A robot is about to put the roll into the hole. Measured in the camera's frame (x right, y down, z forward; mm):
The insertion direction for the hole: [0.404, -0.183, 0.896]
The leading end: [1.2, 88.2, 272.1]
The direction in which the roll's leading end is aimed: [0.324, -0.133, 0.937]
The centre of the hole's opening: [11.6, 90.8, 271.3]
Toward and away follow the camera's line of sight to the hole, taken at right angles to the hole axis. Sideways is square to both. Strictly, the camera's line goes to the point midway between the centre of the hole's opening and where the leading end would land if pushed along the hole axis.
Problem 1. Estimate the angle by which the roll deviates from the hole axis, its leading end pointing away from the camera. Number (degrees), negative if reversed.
5
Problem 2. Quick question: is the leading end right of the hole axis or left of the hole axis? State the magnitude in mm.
9.6 mm left
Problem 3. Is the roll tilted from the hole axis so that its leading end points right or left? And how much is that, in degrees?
2 degrees left
